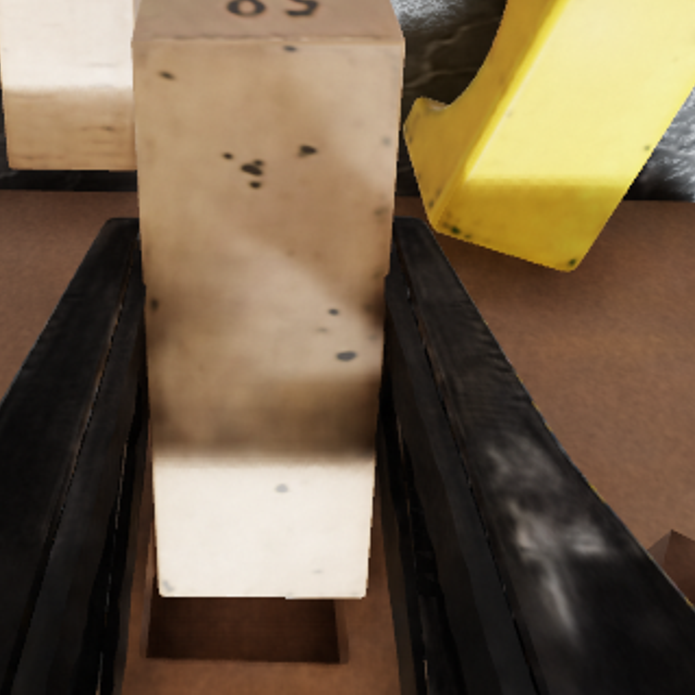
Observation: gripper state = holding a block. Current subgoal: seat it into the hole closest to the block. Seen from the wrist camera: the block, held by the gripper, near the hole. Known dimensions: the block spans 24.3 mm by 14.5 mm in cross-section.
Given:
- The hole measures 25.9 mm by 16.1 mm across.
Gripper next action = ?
Move the block 1.9 mm left and 1.0 mm farther from the camera. Then slide it straight in.
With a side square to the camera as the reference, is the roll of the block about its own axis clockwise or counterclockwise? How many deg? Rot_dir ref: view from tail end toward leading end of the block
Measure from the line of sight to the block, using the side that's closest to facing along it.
Counterclockwise, 2°
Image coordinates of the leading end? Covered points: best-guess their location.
(260, 533)
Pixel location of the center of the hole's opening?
(244, 586)
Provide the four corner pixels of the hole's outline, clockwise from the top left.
(151, 518), (336, 522), (350, 664), (137, 659)
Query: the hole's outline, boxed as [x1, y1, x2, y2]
[137, 518, 350, 664]
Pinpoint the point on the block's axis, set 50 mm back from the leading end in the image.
(263, 210)
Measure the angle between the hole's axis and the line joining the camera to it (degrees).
30°
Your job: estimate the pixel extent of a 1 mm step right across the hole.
7.6
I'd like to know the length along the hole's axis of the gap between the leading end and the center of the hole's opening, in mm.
12.1 mm
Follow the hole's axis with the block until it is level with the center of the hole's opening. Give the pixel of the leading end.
(258, 596)
